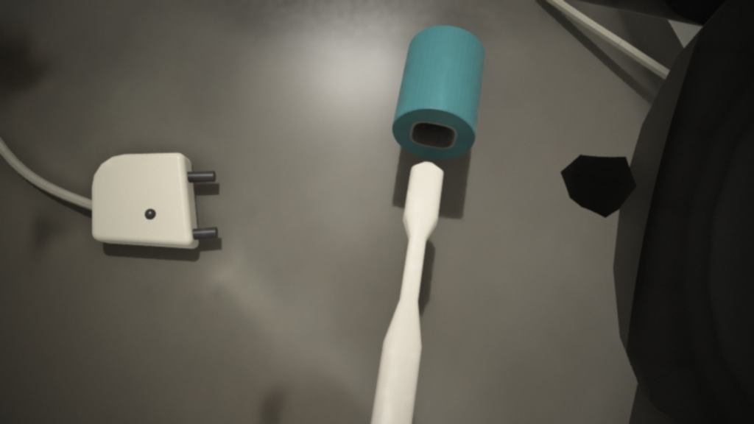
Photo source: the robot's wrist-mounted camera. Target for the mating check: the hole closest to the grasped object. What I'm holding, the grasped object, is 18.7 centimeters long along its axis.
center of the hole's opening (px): (433, 135)
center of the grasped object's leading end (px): (427, 165)
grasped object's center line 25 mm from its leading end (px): (419, 222)
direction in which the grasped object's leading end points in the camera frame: [0.16, -0.84, 0.52]
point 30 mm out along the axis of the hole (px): (421, 204)
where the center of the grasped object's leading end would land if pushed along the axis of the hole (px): (431, 143)
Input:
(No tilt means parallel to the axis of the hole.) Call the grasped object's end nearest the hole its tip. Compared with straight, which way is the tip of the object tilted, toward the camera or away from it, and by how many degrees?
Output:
Away from the camera, 3°
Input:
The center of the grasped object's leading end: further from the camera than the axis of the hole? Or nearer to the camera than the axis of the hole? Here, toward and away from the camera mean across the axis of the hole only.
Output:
further
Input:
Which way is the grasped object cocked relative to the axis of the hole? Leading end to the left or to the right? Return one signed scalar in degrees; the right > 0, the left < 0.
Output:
-1
